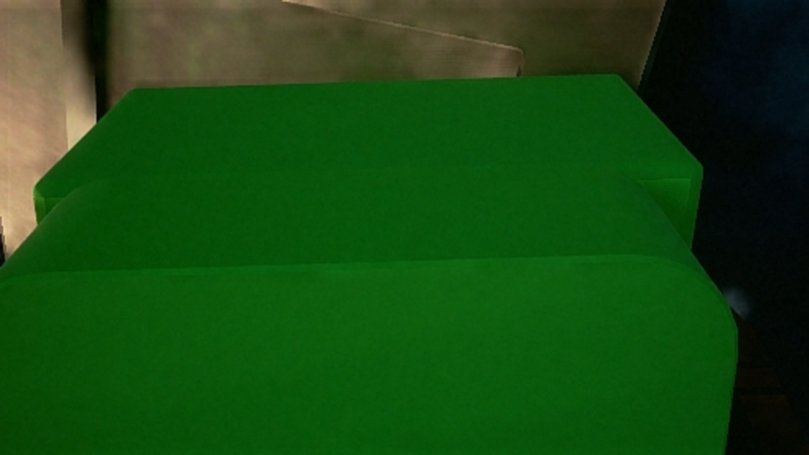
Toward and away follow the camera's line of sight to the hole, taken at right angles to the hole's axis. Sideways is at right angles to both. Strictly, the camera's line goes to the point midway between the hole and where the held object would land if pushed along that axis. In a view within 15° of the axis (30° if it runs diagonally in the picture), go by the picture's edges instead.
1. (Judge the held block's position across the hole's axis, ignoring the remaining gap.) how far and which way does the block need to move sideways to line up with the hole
20 mm left
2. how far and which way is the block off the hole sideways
20 mm right
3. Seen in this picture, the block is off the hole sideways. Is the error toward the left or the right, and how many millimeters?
Toward the right, 20 mm
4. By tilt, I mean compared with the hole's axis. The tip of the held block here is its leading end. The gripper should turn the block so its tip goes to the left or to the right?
So the tip goes to the right.
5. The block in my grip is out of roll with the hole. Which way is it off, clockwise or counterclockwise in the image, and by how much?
Counterclockwise, by 10.3°.
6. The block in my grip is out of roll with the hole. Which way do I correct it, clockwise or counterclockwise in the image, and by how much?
Clockwise, by 10.3°.
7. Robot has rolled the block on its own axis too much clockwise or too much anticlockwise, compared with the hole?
anticlockwise
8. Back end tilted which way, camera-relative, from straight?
Toward the camera.
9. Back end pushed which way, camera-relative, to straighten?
Away from the camera.
